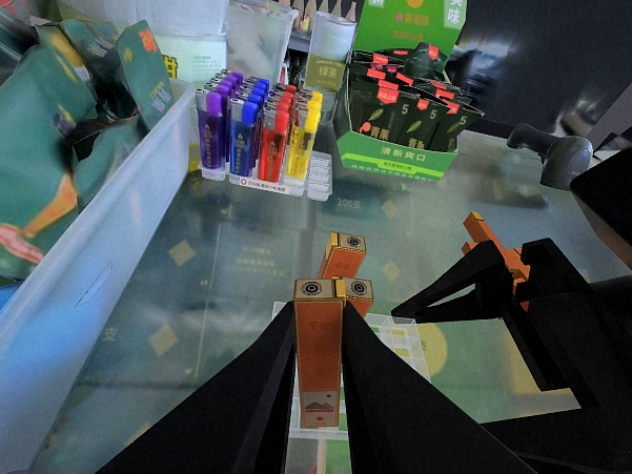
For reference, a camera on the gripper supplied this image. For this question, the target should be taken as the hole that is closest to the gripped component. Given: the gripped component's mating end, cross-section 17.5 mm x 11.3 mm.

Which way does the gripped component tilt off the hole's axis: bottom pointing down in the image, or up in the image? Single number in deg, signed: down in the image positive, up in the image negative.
12

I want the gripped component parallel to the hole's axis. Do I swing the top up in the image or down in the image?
down

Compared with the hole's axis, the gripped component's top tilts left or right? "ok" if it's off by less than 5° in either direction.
left

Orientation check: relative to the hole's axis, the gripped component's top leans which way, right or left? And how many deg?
13° left

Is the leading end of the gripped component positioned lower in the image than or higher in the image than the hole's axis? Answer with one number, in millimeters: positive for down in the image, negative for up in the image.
2

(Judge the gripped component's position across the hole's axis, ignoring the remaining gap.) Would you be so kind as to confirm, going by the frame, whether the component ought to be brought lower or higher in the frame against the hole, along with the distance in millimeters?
Higher, 2 mm

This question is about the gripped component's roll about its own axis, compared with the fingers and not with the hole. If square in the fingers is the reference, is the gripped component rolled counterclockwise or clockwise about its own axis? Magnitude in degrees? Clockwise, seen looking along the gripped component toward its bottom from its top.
1° counterclockwise

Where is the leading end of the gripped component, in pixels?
(320, 415)

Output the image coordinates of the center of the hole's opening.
(318, 414)

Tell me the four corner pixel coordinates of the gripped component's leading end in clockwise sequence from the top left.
(302, 404), (337, 403), (338, 427), (301, 428)

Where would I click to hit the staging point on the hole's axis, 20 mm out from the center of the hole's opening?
(327, 400)

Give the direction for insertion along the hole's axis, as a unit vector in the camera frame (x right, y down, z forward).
[-0.24, 0.72, 0.65]

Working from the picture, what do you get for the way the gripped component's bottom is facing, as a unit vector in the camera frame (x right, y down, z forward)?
[-0.01, 0.86, 0.51]

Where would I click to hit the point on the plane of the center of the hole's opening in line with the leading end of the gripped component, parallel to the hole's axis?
(317, 418)

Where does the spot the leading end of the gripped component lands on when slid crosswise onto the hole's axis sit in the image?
(320, 410)

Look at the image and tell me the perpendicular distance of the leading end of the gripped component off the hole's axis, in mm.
2
